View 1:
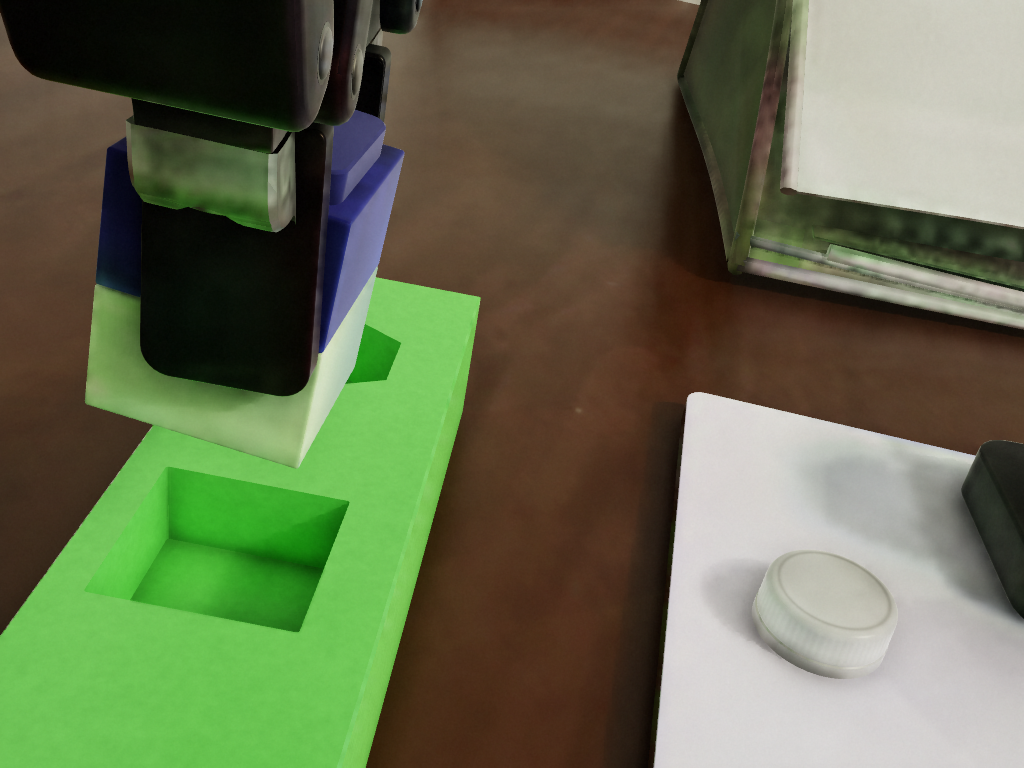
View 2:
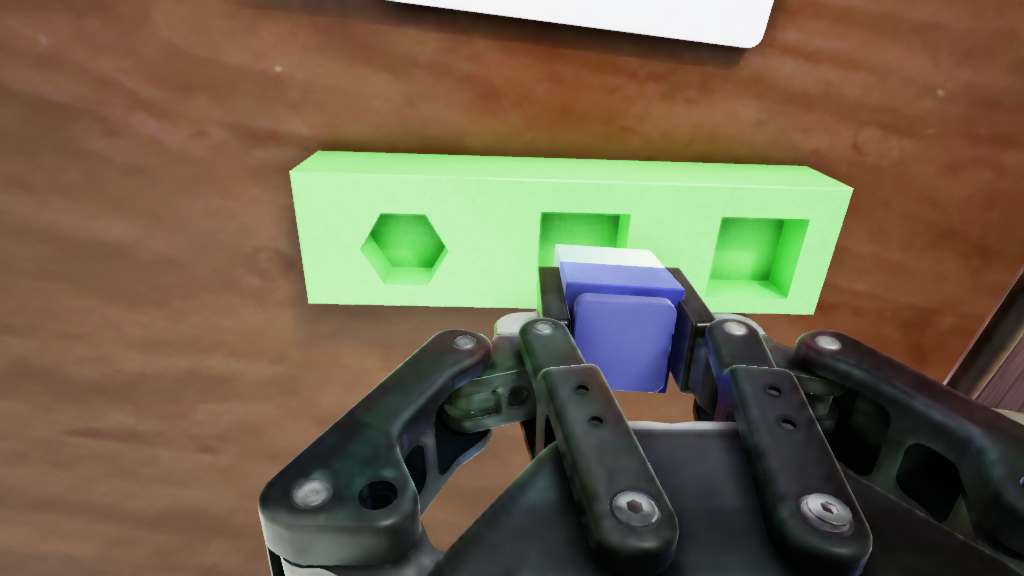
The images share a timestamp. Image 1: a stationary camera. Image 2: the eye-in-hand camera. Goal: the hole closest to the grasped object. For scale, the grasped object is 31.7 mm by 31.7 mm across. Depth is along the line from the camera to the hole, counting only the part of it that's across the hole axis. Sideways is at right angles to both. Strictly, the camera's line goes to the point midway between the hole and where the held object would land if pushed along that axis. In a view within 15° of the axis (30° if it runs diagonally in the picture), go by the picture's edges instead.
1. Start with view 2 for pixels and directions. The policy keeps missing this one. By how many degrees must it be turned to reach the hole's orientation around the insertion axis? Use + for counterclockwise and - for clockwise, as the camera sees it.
1.9°

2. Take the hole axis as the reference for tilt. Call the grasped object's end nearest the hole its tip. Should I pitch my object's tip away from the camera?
No.

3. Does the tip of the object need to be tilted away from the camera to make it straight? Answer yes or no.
no
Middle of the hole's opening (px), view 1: [227, 542]
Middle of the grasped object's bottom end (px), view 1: [230, 384]
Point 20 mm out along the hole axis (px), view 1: [229, 447]
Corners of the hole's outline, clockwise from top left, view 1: [166, 466], [350, 501], [299, 632], [83, 591]
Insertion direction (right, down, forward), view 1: [-0.16, 0.84, 0.51]
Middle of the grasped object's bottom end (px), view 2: [596, 291]
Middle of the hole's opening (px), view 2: [581, 254]
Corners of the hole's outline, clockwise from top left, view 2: [540, 211], [631, 214], [619, 294], [535, 293]
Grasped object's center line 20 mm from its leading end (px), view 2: [606, 313]
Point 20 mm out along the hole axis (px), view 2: [589, 276]
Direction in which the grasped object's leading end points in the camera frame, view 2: [0.00, -0.34, 0.94]
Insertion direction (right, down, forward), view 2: [-0.02, -0.44, 0.90]
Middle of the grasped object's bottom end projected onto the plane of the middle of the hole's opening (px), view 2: [583, 254]
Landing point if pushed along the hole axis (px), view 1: [226, 545]
